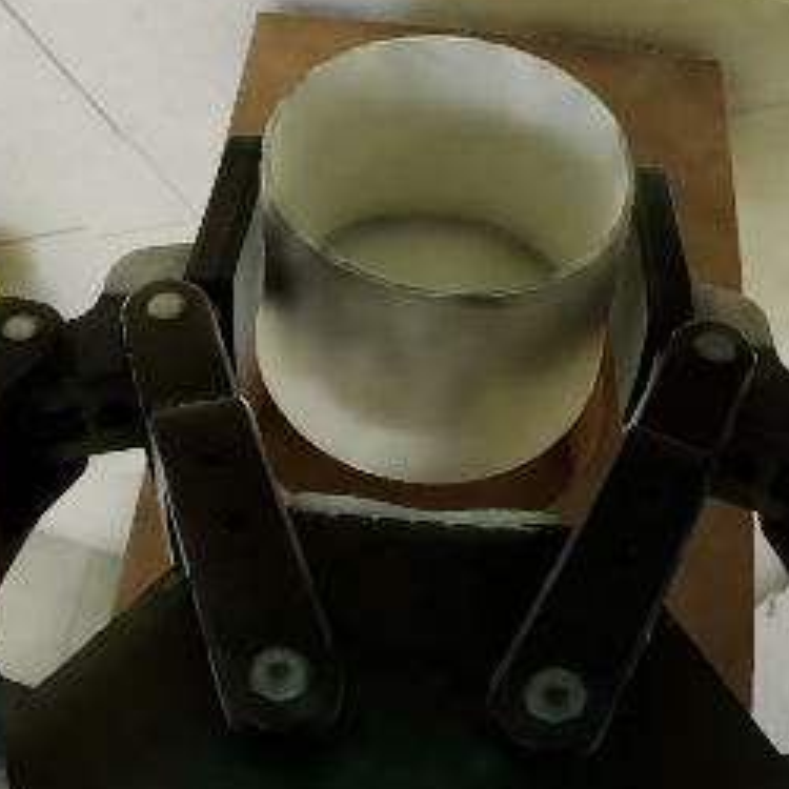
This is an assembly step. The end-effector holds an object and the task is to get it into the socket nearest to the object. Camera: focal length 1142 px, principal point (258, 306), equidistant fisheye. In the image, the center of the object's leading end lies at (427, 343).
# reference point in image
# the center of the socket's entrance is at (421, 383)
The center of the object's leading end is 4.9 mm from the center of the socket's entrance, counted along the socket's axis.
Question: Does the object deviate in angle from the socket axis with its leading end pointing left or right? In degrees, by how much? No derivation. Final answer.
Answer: Right, 1°
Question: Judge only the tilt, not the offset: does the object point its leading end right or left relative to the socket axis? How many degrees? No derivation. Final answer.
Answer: Right, 1°
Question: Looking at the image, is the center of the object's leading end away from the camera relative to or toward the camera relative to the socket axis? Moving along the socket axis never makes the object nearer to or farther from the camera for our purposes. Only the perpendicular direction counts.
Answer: Away
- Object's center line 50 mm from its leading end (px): (444, 171)
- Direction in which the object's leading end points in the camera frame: [0.07, 0.52, 0.85]
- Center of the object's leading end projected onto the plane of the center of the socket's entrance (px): (425, 356)
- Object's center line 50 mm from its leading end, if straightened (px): (448, 166)
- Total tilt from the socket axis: 1°
